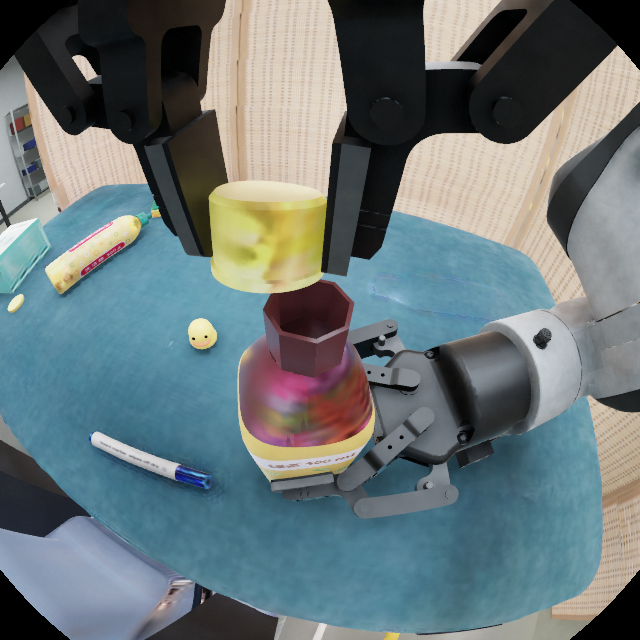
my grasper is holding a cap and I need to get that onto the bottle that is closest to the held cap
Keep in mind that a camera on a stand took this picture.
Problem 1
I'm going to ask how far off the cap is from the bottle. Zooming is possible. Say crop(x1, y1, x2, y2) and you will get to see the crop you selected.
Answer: crop(120, 150, 390, 420)
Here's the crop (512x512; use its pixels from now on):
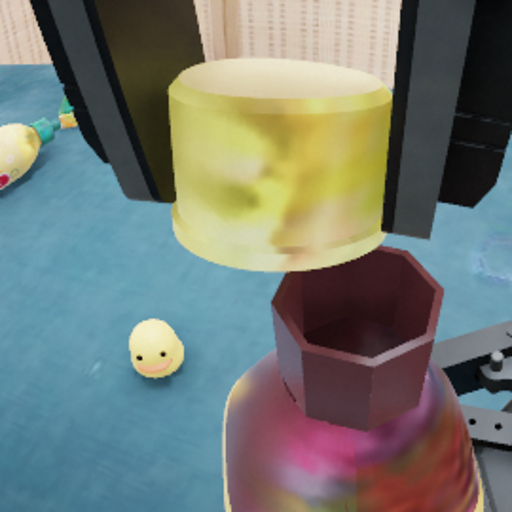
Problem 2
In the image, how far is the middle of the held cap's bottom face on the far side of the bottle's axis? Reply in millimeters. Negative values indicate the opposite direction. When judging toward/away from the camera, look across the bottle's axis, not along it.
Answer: 7.6
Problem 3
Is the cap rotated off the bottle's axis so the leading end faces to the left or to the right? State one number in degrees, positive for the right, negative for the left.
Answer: -3
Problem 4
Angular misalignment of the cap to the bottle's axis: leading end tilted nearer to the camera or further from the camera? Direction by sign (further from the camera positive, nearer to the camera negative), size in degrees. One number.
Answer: -12
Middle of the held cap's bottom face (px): (280, 220)
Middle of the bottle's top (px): (359, 295)
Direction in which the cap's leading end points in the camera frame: [-0.10, 0.80, 0.59]
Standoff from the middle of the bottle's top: 9.2 mm
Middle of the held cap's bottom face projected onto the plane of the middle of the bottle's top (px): (283, 264)
